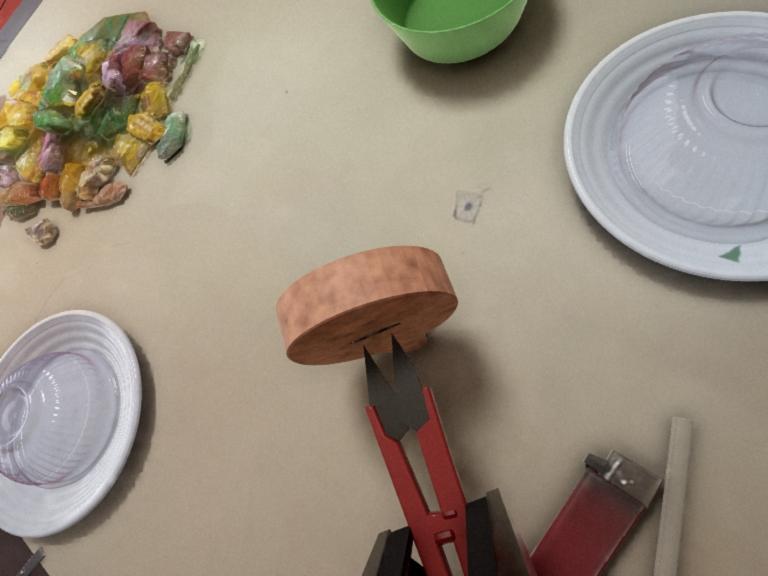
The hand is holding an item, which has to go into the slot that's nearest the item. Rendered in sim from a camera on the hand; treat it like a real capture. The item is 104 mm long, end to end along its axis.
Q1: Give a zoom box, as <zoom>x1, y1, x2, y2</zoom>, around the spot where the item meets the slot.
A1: <zoom>210, 250, 500, 540</zoom>
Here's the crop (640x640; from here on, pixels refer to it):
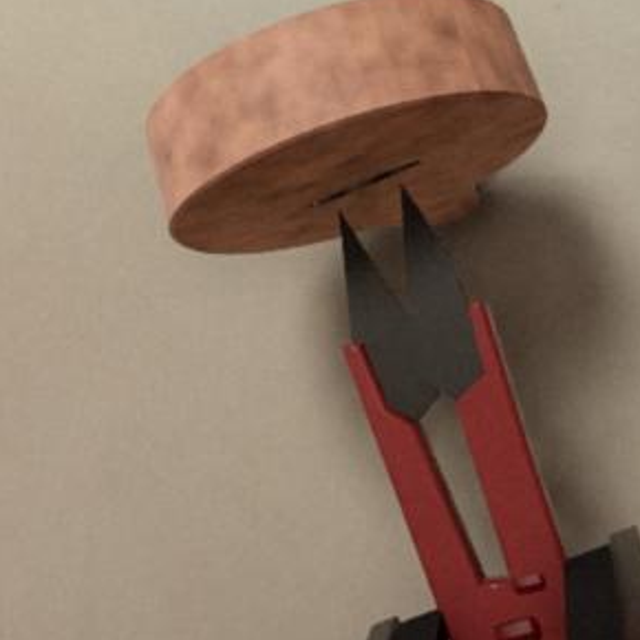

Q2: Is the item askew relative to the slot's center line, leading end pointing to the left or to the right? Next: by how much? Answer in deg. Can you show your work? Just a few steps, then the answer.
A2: Leading end at (369, 195)
50 mm back along its center line: (471, 496)
If it were straight, that would be at (467, 498)
The difference has a component of 4.9 px to the right
At about 6.53 px/mm, that's 4.9 / 6.53 = 0.8 mm
Its tail end leans asin(0.8 / 50) = 1° that way, so its leading end points to the left
=> Left, 1°

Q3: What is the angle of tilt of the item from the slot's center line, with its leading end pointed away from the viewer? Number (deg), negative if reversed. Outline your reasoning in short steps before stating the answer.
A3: If it were straight, the item would be seen about 75° from end-on
It's seen about 76° from end-on
Its tail end leans 76 - 75 = 1° away from the viewer, so its leading end points toward the viewer
=> -1

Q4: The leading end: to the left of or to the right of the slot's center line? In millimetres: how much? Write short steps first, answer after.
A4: Leading end at (369, 195), slot at (364, 184)
Gap along the axis ≈ 3.0 mm
Pushed straight in, it lands at (364, 180)
Its miss has a component of 1.4 px to the right
Scale that way ≈ 5.76 px/mm
Offset = 1.4 / 5.76 = 0.2 mm
=> Right, 0.2 mm
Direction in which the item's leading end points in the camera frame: [-0.32, -0.88, 0.34]
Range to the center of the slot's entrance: 17.0 cm
